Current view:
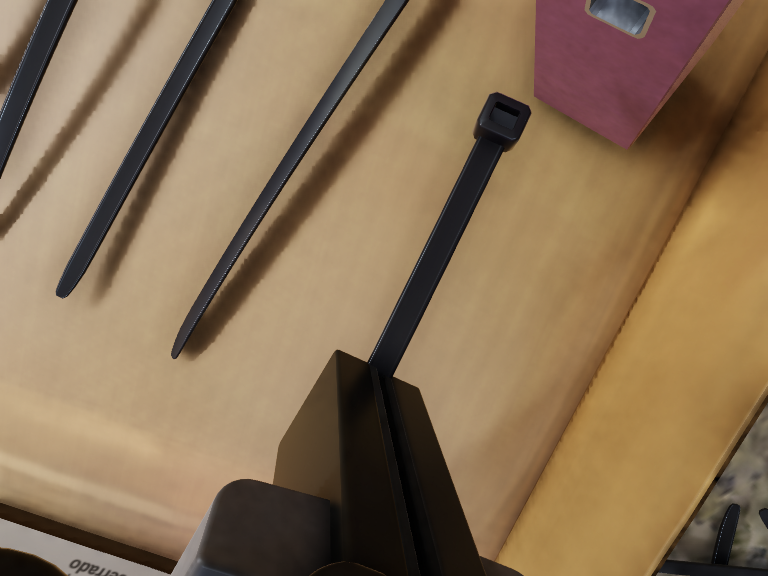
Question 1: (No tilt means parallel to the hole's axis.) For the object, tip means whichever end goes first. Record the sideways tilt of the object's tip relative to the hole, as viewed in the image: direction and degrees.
Left, 8°
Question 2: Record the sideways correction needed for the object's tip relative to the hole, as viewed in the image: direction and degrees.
Right, 8°
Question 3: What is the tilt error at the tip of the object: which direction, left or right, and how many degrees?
Left, 8°
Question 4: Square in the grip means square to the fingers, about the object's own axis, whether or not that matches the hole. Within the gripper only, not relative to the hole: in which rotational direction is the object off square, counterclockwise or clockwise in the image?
Counterclockwise
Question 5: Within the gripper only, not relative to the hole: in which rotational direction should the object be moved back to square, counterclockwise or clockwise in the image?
Clockwise
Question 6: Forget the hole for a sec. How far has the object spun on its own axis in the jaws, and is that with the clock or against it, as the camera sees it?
20 degrees against the clock
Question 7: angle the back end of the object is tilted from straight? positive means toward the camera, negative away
+6°
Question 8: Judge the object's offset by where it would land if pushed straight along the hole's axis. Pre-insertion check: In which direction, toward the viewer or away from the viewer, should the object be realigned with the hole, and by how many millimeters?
Toward the viewer, 4 mm
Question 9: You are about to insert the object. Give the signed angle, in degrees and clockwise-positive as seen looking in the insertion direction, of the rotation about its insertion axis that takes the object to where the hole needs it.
-13°
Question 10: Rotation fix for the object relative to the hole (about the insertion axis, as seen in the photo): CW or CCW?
CCW
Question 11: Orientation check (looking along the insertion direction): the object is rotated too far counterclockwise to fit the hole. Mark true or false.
False
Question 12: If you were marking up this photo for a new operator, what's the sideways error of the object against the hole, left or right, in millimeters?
Left, 5 mm
